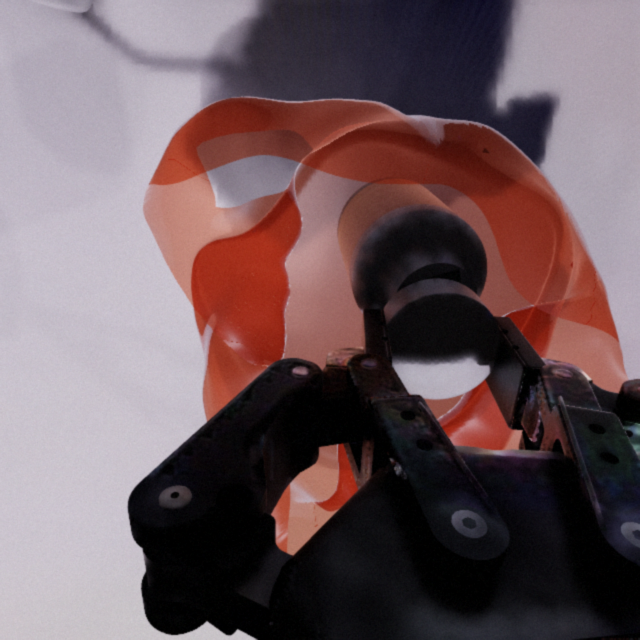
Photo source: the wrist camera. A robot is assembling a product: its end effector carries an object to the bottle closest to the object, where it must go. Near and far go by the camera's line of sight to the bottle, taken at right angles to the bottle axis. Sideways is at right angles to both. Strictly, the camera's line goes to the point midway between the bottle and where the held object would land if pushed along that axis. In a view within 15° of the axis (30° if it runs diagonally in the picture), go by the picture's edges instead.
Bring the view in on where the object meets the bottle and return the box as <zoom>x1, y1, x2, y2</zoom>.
<zoom>340, 190, 560, 410</zoom>
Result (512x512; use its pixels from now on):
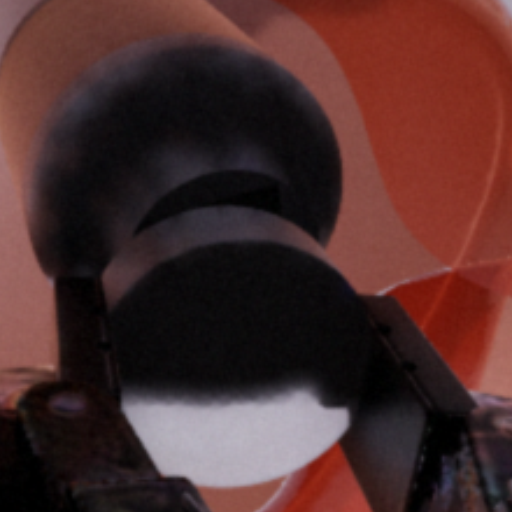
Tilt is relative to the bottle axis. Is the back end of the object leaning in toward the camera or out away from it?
toward
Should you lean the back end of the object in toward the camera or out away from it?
away
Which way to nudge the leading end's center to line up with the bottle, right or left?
Right
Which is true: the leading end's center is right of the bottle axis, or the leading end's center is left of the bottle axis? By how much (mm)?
Left, 6.1 mm
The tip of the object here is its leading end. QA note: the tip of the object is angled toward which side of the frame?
Right
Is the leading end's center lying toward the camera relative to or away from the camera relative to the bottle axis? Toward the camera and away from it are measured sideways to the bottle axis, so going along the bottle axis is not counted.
Away
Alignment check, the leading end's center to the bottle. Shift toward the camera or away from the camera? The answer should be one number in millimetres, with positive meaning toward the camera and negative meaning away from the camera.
4.1
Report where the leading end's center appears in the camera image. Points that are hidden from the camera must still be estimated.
(215, 328)
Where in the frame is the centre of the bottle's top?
(222, 262)
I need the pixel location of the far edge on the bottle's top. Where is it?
(264, 332)
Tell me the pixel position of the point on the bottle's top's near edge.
(177, 185)
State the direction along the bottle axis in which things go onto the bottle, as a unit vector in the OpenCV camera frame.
[-0.06, -0.46, 0.88]
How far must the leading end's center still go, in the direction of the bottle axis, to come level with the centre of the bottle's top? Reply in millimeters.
9.1 mm
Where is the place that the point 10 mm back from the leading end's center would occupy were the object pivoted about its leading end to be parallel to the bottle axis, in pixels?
(234, 361)
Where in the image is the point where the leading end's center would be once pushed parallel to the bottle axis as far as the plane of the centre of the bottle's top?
(199, 300)
